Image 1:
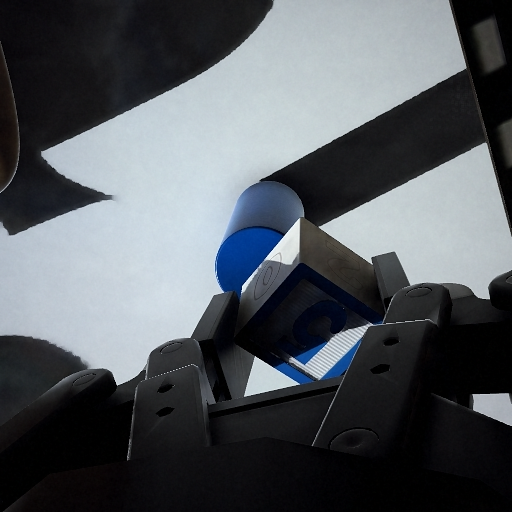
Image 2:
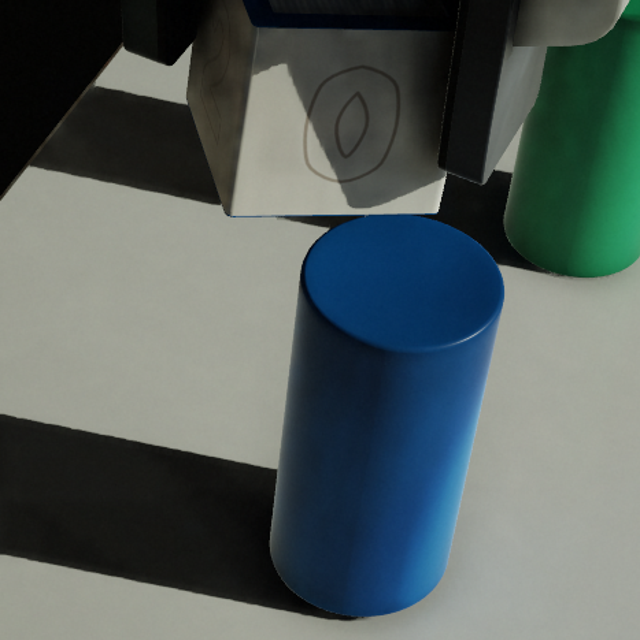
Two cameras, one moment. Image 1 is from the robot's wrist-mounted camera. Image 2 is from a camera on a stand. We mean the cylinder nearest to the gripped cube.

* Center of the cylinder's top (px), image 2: [403, 278]
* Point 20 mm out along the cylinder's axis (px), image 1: [254, 295]
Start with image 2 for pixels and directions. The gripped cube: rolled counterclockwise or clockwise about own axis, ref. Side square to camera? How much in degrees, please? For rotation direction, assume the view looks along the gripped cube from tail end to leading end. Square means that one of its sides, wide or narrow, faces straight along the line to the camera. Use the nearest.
Counterclockwise, 18°
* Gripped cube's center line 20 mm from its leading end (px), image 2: [329, 30]
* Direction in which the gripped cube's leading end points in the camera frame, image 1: [0.06, -0.44, 0.90]
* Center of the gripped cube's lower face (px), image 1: [309, 278]
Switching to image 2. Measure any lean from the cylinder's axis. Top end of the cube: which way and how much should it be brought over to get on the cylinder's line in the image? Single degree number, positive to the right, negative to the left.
-3°
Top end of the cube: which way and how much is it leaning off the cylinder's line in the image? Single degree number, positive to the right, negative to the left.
3°
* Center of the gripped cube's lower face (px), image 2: [309, 153]
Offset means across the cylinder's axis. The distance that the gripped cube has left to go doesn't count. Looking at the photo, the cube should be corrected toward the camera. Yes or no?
Yes
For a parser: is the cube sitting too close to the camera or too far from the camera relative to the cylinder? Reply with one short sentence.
It is too far from the camera.
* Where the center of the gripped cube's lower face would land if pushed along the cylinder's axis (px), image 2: [301, 234]
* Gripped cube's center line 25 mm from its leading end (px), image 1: [311, 323]
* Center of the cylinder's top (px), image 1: [259, 269]
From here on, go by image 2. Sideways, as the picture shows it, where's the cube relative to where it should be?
Too far left
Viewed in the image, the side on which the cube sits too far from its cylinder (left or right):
Left
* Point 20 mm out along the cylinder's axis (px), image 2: [419, 169]
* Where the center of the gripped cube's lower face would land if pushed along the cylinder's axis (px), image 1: [308, 260]
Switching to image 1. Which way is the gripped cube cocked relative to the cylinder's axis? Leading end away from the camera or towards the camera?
Towards
